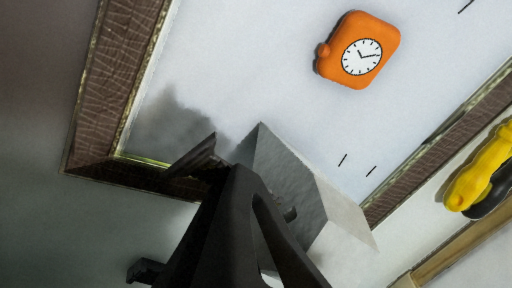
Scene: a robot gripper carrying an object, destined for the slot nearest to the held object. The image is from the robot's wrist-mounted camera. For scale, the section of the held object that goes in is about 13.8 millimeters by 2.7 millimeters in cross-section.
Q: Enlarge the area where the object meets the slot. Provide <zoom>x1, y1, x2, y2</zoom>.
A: <zoom>190, 110, 330, 250</zoom>
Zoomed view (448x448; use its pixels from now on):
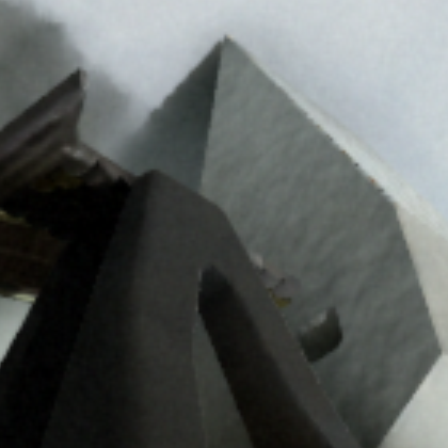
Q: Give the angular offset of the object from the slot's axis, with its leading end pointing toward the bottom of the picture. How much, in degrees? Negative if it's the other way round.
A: -1
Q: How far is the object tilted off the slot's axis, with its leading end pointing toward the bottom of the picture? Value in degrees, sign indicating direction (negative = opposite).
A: -1
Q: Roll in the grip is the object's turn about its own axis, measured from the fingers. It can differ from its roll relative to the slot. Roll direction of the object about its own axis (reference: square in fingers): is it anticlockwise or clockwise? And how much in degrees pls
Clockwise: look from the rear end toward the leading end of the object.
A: anticlockwise, 1°
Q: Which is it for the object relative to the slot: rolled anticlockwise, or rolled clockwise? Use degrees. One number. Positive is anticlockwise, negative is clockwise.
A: -4
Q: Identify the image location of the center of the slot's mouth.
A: x=293, y=353
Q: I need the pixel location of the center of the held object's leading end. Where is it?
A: x=275, y=309
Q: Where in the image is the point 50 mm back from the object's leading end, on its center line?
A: x=16, y=165
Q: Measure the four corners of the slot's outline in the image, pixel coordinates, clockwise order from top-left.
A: x=245, y=362, x=335, y=305, x=344, y=343, x=252, y=401
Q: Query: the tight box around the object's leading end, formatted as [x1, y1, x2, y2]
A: [244, 283, 306, 328]
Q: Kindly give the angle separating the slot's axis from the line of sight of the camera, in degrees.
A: 46°
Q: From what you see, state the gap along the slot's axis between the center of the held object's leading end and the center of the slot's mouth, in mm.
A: 7 mm
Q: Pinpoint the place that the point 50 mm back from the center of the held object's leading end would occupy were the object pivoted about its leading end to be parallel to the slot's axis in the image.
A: x=18, y=155
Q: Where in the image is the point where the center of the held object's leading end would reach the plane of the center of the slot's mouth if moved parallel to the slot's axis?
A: x=307, y=328
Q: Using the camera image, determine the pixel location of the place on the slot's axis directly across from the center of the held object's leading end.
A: x=261, y=335
